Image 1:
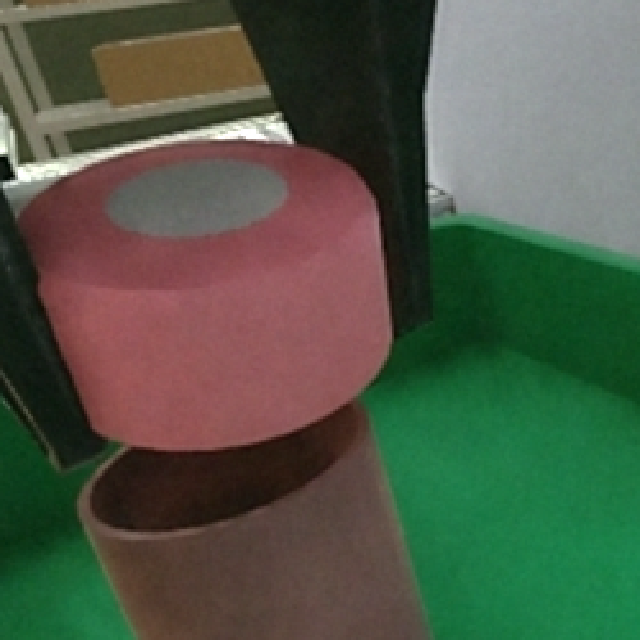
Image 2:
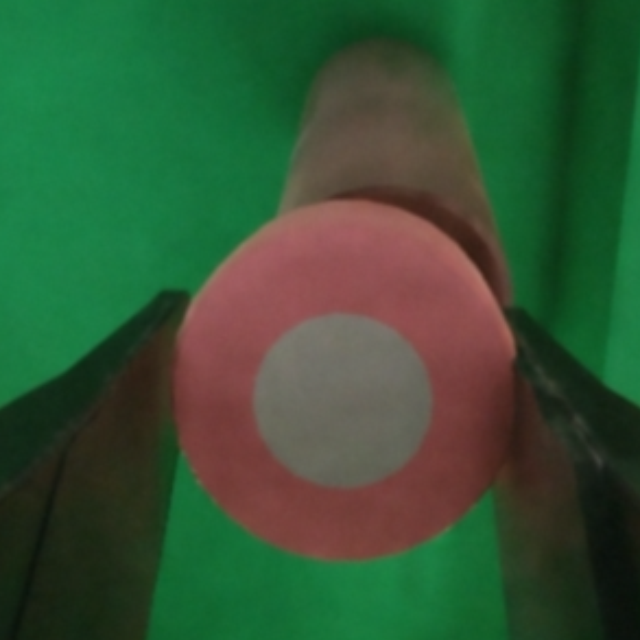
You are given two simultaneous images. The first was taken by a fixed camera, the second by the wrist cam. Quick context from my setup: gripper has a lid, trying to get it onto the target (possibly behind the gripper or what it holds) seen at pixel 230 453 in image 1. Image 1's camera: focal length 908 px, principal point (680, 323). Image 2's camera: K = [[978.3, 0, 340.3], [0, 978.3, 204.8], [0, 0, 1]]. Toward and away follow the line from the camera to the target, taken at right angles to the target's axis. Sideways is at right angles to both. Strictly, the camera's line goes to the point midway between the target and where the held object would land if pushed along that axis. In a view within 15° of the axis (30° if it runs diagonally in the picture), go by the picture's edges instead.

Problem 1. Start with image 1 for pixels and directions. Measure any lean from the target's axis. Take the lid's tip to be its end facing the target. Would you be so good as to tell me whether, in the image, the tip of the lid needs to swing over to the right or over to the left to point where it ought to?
It needs to swing 4° over to the right.
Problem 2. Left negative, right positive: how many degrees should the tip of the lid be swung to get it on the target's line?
4°
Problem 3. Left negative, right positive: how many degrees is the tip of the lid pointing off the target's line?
-4°
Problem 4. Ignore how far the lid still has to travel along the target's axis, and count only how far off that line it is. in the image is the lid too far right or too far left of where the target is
too far right
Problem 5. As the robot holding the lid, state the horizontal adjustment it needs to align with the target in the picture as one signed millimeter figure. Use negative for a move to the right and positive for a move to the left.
+5.5 mm
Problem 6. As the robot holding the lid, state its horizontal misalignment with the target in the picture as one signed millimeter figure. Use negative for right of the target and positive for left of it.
-5.5 mm
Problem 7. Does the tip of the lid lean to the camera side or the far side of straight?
It leans to the far side, by 15°.
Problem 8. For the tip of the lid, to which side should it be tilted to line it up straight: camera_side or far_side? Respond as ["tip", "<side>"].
["tip", "camera_side"]
